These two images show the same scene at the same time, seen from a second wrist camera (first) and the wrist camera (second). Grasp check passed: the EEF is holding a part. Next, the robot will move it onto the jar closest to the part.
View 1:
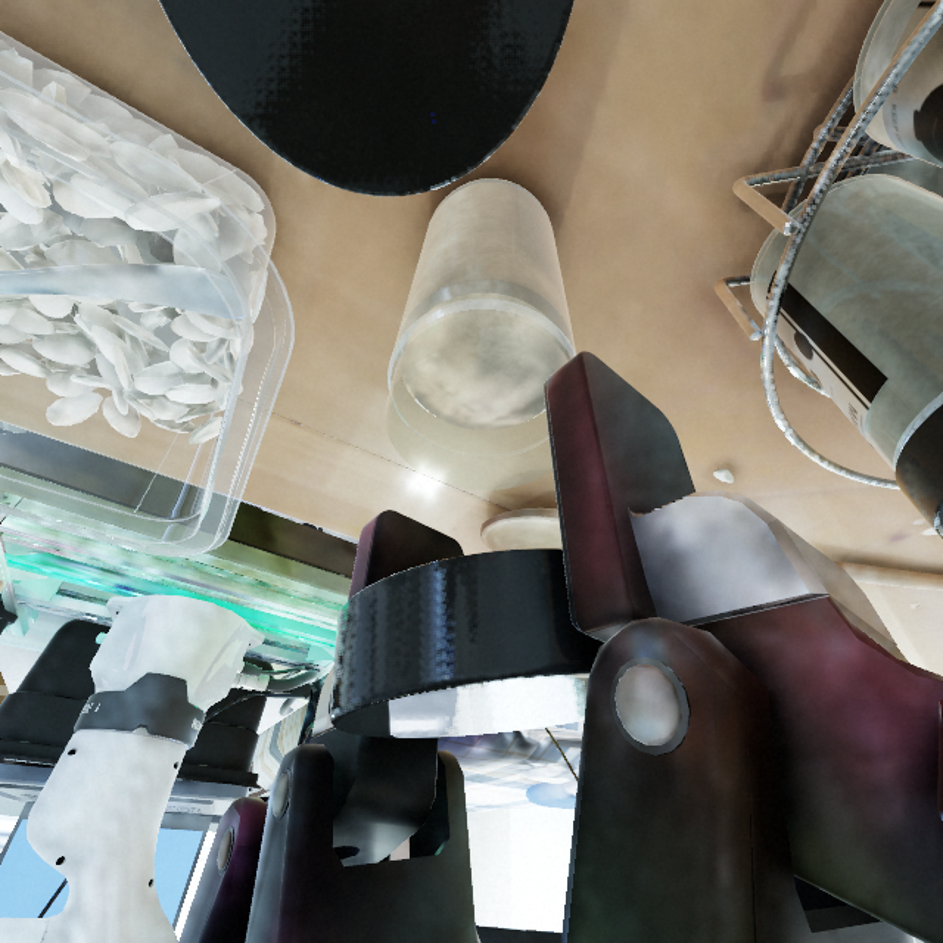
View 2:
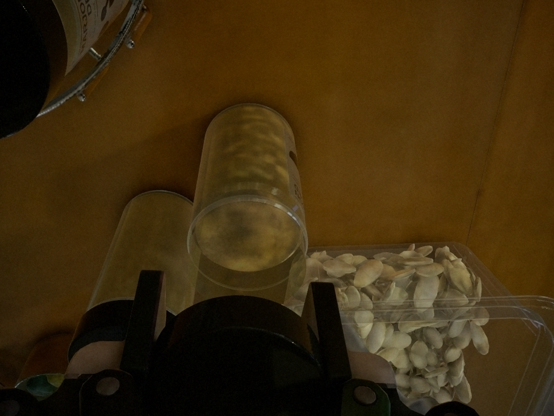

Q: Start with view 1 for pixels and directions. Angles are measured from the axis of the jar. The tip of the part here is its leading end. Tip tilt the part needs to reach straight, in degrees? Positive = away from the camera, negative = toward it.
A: +7°
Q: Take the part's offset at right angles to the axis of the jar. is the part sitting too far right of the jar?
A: yes
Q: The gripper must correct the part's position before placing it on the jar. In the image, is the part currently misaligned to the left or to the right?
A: To the right
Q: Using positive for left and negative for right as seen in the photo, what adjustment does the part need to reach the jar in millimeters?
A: +3.3 mm
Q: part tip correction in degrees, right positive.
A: 7
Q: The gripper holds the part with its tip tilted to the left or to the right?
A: The tip is tilted to the left.
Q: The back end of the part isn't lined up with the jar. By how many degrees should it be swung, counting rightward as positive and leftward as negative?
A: -7°
